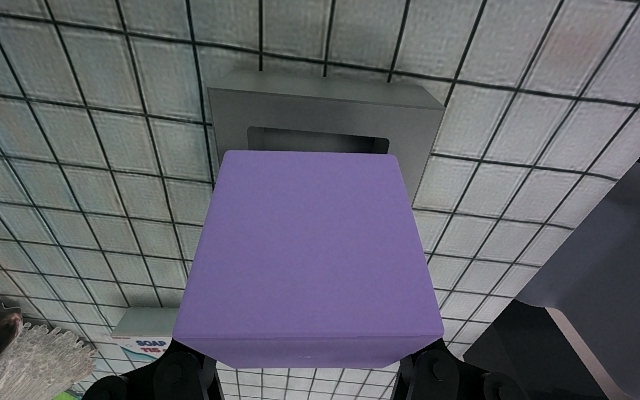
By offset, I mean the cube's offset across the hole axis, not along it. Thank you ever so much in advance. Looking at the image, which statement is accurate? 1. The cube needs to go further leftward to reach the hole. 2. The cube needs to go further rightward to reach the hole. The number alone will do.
2
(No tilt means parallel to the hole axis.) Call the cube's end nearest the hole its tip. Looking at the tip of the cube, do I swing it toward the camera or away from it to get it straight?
Away
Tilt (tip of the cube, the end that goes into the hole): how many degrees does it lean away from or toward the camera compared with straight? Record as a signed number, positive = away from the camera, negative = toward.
-16.4°
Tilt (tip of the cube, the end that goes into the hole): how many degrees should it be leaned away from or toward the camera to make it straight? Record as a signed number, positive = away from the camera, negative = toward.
16.4°
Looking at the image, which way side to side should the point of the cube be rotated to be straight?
Right
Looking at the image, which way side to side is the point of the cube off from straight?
Left
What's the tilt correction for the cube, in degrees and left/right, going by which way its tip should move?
4.3° right
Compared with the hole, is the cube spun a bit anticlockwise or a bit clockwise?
anticlockwise
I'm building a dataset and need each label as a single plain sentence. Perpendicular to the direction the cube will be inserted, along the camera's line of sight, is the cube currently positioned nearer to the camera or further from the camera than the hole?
It is positioned nearer to the camera.
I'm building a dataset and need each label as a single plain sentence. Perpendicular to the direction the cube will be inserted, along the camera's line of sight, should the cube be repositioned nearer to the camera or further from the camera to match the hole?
It should be repositioned further from the camera.
